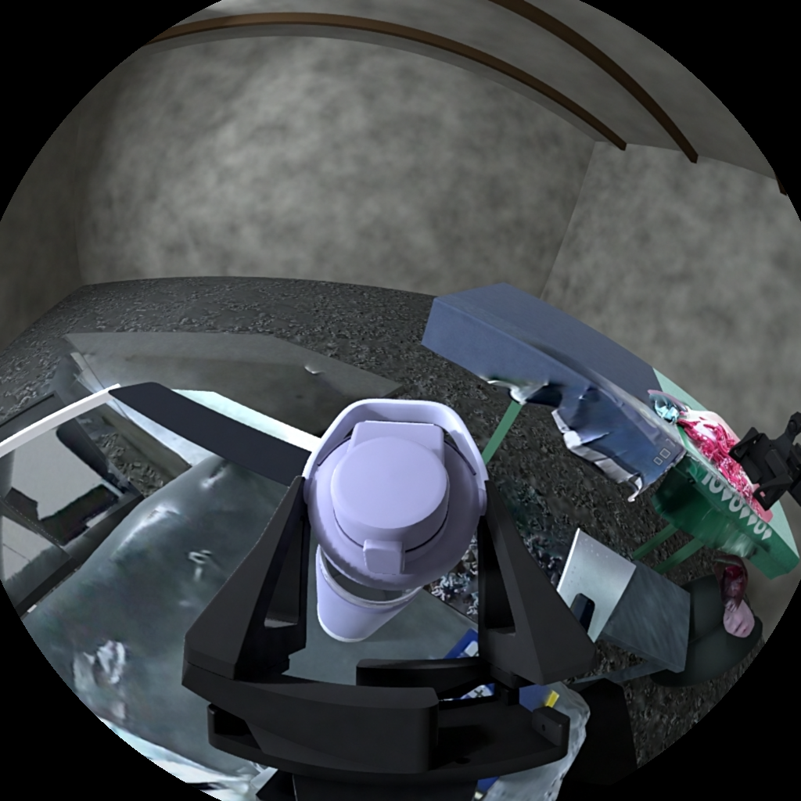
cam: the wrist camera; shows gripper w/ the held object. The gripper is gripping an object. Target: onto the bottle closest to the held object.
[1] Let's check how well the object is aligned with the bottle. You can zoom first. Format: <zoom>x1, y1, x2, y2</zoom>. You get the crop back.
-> <zoom>250, 360, 530, 640</zoom>
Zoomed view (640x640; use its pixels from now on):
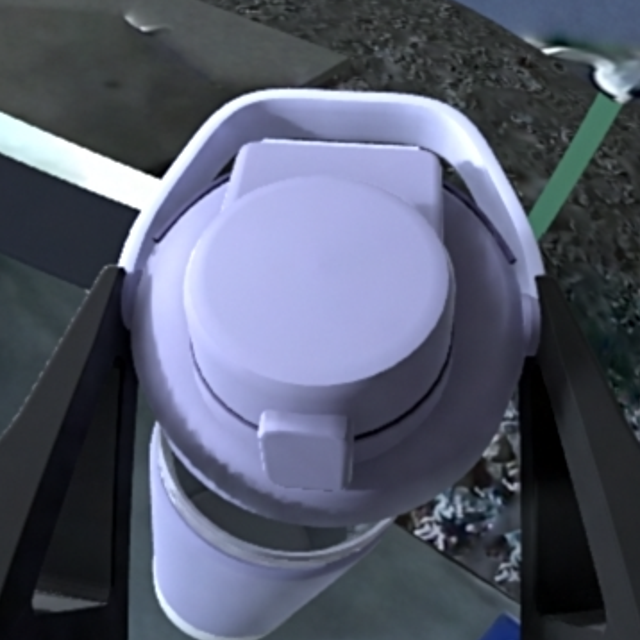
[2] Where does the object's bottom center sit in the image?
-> (329, 354)
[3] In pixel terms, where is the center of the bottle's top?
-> (292, 432)
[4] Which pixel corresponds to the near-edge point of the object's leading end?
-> (261, 517)
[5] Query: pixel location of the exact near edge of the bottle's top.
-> (238, 548)
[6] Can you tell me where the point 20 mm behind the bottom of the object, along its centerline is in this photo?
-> (328, 298)
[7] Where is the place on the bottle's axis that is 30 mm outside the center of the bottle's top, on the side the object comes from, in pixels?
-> (316, 376)
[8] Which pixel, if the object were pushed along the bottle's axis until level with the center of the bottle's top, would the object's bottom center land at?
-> (295, 432)
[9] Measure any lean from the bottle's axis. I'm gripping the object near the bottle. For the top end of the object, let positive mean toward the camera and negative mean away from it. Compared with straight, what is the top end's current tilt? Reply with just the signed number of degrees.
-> 5.2
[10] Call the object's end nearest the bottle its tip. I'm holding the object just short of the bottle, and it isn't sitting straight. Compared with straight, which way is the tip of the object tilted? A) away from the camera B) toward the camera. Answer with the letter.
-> A
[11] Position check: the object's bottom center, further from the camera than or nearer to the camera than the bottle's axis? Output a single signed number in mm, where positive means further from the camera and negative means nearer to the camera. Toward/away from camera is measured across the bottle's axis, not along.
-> 0.3
